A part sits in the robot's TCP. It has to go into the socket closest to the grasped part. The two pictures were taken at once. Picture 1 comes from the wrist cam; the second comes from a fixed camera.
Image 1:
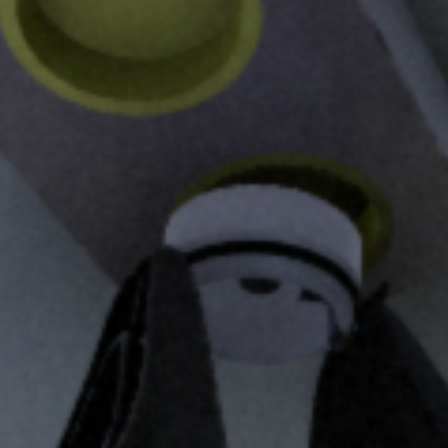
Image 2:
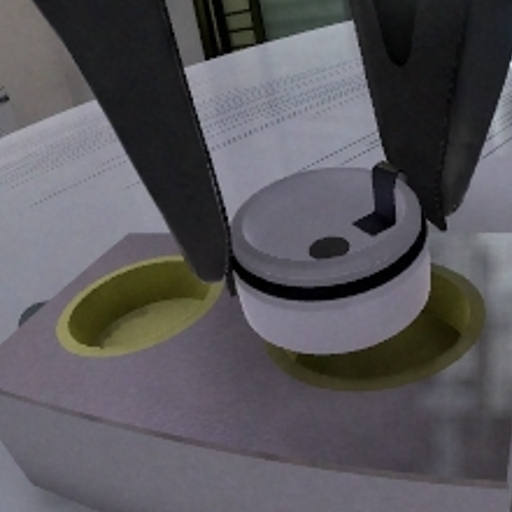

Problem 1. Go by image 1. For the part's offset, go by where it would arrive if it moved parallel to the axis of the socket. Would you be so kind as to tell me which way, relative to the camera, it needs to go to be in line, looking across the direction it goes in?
Away from the camera
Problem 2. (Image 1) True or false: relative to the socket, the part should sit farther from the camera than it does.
True
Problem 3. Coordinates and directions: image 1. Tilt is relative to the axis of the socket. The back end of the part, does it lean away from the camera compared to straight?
Yes
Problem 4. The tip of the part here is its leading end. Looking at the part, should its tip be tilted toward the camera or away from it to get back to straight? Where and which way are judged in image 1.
away
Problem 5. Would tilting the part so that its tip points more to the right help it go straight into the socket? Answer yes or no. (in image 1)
no
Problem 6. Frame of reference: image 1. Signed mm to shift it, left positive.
-2.7 mm
